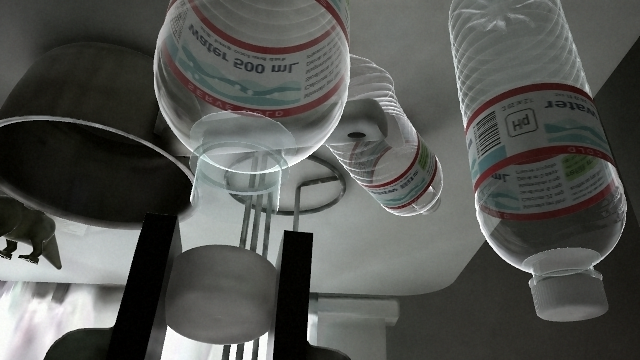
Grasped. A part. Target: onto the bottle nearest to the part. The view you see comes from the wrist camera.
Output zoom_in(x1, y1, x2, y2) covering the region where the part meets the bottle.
zoom_in(70, 80, 350, 360)
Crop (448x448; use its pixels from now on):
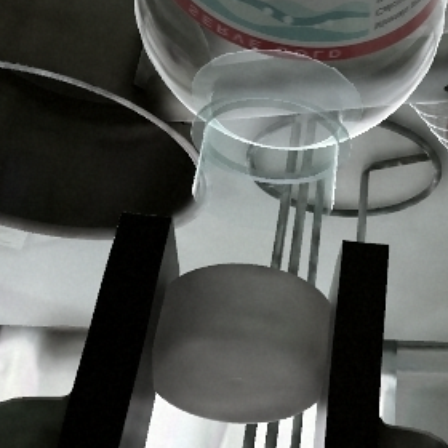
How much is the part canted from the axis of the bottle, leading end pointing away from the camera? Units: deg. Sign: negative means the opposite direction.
15
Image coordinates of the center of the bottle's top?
[271, 146]
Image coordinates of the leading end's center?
[247, 318]
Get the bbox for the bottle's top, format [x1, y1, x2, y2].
[191, 98, 349, 185]
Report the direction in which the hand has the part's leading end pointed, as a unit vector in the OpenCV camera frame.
[-0.01, -0.69, 0.72]
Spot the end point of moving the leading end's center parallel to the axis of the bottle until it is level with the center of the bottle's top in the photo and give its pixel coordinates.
[272, 146]
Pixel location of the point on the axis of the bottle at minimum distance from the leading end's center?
[246, 318]
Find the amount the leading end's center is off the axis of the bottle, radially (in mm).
0.1 mm
